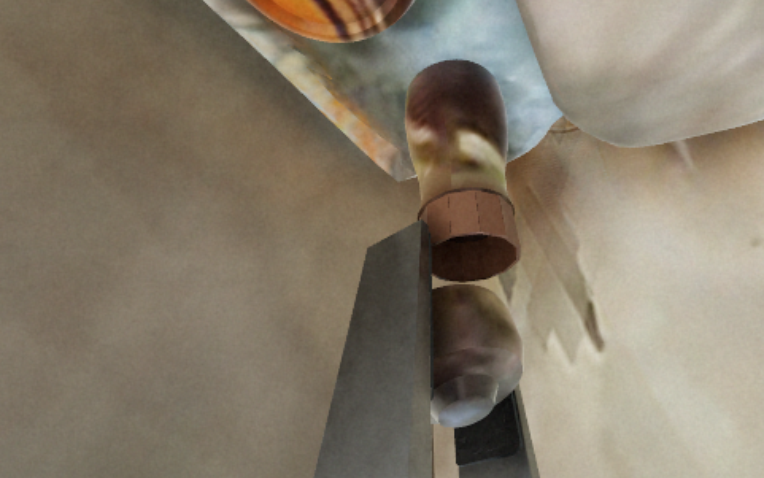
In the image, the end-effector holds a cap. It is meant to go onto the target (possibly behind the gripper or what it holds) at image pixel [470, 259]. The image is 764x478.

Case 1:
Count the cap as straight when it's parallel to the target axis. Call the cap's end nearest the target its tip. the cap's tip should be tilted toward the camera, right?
yes
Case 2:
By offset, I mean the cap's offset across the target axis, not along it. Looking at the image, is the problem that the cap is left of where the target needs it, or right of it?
It's left of it.
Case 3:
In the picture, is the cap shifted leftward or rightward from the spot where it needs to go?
It's shifted leftward.
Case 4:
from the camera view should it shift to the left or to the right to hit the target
to the right
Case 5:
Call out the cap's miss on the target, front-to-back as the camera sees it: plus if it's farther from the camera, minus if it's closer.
+7 mm
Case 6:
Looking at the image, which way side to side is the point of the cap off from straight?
Left
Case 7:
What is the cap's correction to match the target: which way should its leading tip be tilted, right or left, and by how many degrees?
Right, 9.3 degrees
